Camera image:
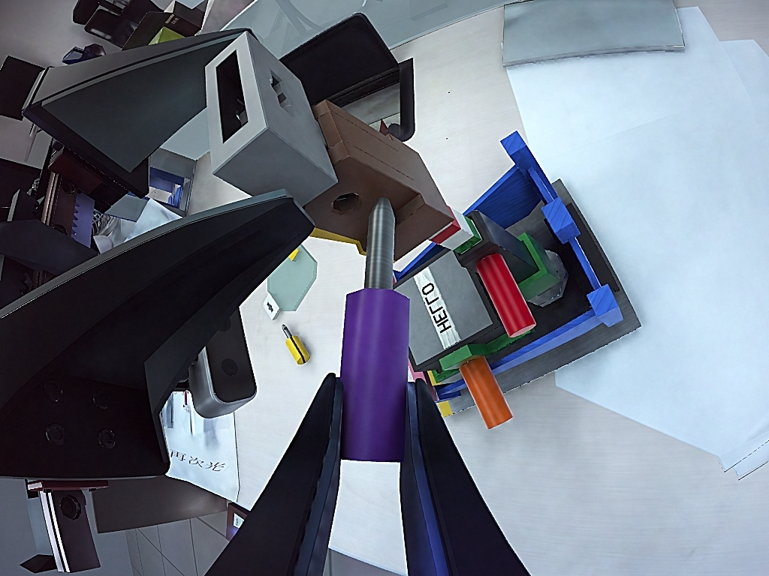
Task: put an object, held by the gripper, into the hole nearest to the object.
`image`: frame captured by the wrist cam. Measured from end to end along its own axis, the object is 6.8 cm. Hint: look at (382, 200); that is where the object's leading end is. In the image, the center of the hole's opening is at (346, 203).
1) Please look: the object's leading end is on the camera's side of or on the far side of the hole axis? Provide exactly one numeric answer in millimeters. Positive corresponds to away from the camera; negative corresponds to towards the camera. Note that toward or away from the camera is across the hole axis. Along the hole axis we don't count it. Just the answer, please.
2.0

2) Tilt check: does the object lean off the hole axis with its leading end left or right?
right

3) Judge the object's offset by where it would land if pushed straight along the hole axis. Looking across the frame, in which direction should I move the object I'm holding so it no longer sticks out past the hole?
To the left.

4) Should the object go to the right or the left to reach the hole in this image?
The left
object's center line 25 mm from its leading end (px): (378, 281)
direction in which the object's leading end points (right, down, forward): [0.04, -0.91, 0.41]
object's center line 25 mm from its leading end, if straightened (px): (416, 276)
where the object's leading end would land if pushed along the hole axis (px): (380, 194)
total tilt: 22 degrees
